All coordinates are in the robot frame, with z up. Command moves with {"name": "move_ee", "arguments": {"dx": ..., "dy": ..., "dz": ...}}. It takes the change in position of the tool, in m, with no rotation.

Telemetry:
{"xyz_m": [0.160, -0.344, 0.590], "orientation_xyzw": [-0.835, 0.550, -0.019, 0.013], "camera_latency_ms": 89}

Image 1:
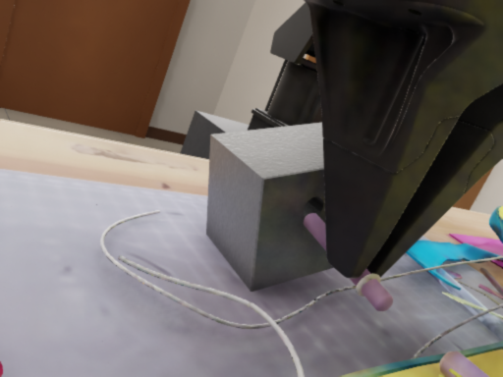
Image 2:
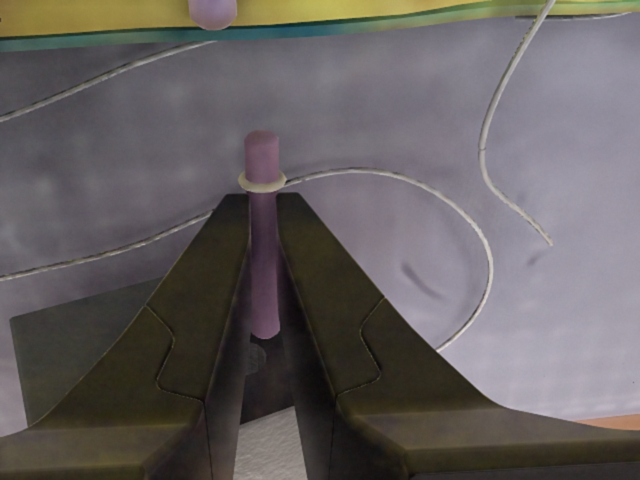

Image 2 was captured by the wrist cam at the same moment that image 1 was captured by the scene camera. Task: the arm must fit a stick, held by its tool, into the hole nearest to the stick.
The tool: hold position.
{"name": "move_ee", "arguments": {"dx": 0.000, "dy": 0.000, "dz": 0.000}}
